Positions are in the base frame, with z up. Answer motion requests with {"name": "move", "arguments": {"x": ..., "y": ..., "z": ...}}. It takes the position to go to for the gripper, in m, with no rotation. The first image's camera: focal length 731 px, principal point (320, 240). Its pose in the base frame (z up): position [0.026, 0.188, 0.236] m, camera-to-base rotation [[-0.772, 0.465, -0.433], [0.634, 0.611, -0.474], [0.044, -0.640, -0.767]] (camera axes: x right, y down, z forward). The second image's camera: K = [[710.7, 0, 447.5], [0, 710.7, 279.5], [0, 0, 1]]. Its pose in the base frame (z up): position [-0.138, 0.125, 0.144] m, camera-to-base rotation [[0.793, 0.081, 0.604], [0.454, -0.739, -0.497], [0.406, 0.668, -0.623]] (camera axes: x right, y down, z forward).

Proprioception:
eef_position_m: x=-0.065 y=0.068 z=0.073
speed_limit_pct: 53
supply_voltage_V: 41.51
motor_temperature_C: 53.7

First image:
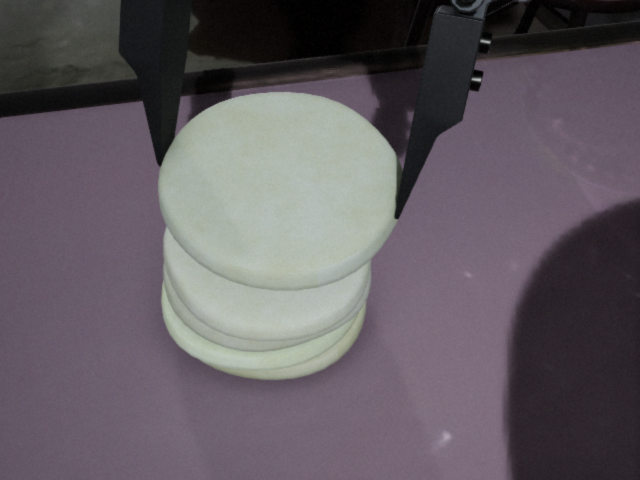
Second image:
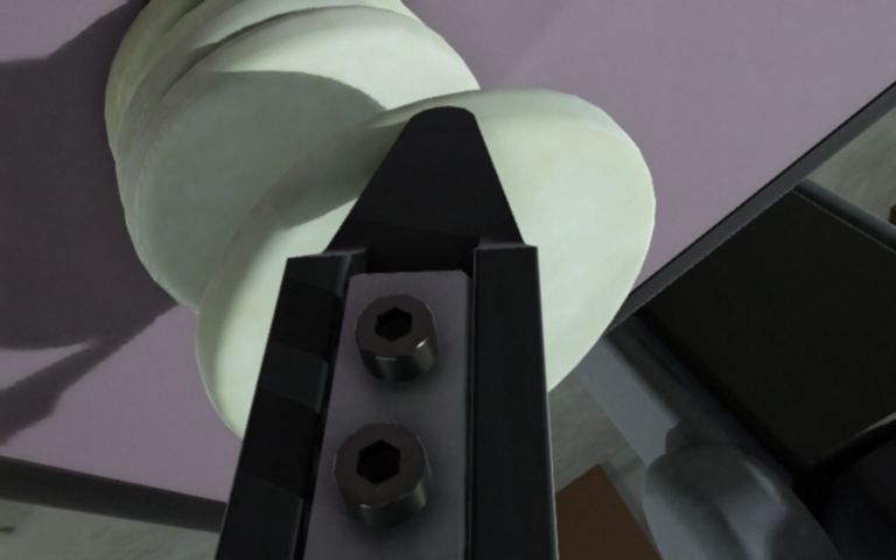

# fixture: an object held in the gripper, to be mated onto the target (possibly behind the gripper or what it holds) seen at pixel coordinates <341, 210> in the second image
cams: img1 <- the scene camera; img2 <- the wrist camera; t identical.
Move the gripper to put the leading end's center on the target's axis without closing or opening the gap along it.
{"name": "move", "arguments": {"x": -0.067, "y": 0.059, "z": 0.073}}

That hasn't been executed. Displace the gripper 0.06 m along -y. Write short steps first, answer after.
Now at x=-0.065 y=0.068 z=0.073
Move by x=0.000 y=-0.060 z=0.000
x: -0.065 + 0.000 = -0.065
y: 0.068 - 0.060 = 0.008
z: 0.073 + 0.000 = 0.073
Answer: {"name": "move", "arguments": {"x": -0.065, "y": 0.008, "z": 0.073}}

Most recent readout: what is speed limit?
53%
